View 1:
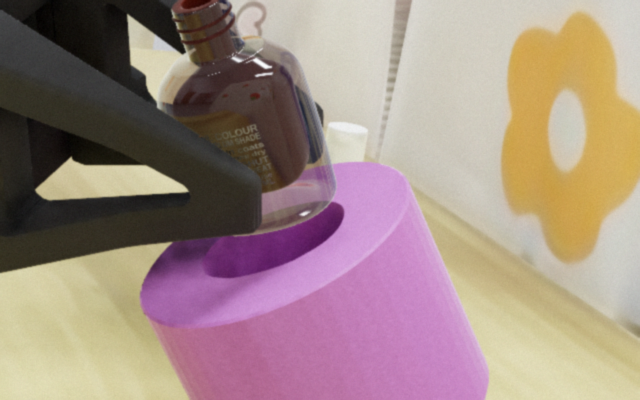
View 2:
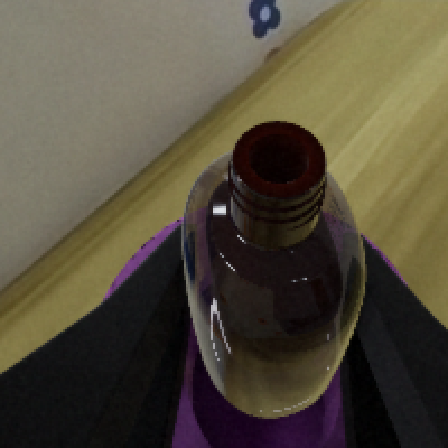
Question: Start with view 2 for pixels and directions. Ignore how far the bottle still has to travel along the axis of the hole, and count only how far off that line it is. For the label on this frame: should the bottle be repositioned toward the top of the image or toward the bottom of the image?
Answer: Bottom
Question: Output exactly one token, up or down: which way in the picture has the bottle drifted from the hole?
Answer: up
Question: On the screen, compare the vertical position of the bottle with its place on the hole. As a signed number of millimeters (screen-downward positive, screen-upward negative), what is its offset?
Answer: -4.2 mm
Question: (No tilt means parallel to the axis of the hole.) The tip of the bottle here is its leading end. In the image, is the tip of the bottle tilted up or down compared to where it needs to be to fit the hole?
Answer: down
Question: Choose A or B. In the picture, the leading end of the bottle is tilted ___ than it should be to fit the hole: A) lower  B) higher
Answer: A
